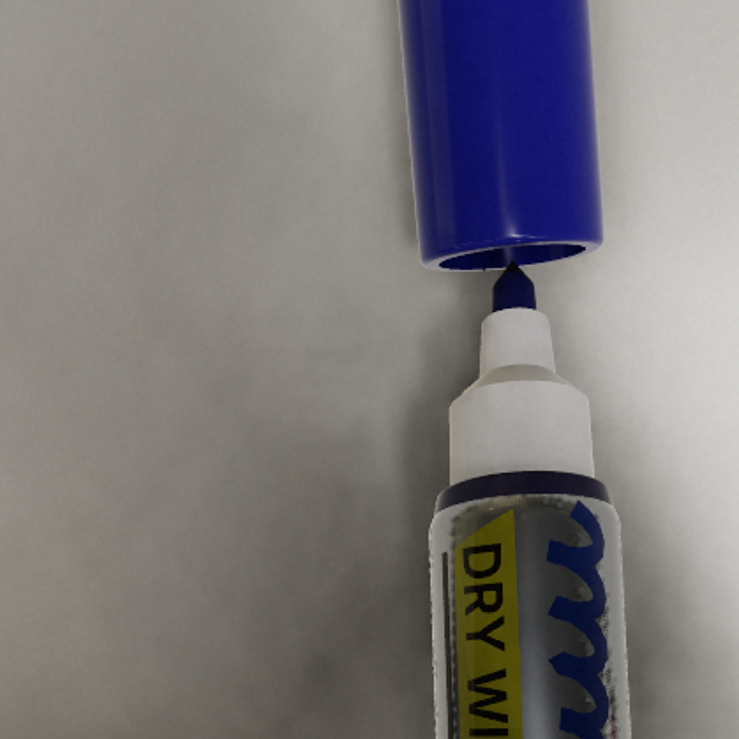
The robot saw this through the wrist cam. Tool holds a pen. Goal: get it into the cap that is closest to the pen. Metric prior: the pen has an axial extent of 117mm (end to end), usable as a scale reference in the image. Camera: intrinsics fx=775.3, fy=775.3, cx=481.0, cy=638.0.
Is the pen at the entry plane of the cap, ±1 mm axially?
yes
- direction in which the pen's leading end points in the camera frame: [-0.04, -1.00, 0.07]
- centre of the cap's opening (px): (511, 257)
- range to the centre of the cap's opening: 9.0 cm
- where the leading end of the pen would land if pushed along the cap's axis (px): (512, 257)
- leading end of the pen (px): (512, 260)
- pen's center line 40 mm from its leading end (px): (528, 639)
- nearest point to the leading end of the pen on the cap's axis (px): (512, 260)
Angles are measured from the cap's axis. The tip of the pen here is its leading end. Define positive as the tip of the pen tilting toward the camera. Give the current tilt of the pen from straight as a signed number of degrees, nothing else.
-23
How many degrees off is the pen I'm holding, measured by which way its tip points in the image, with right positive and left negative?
2°
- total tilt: 23 deg
